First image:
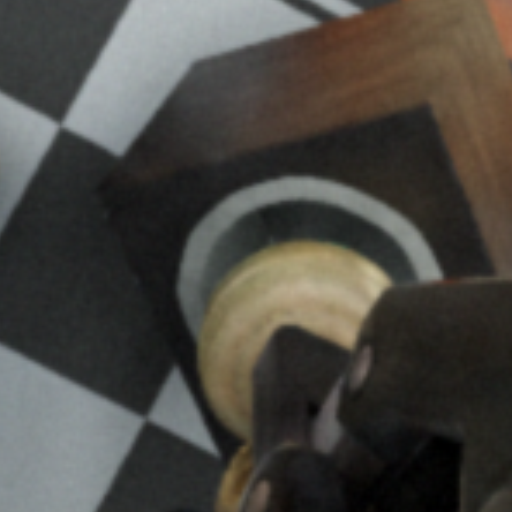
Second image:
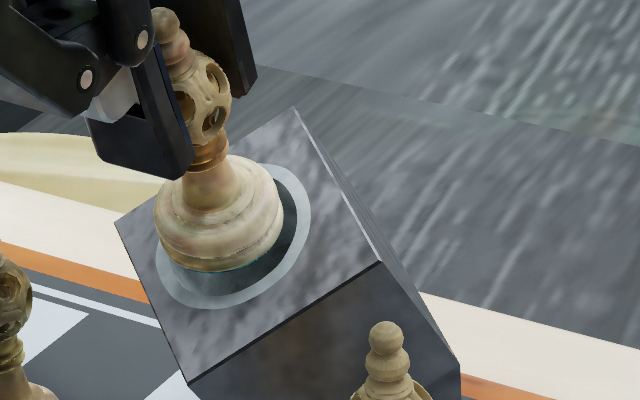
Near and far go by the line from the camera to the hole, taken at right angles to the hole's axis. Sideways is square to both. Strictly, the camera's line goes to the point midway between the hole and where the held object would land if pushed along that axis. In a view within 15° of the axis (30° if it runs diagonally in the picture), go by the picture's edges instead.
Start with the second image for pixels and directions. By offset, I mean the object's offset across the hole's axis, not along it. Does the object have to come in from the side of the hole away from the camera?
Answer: No

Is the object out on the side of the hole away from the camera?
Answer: No

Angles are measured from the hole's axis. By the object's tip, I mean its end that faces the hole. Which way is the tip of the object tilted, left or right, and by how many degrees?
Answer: Left, 15 degrees

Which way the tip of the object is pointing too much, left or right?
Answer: It points too much to the left.

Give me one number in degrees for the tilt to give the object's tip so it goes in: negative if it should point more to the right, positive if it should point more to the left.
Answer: -15°
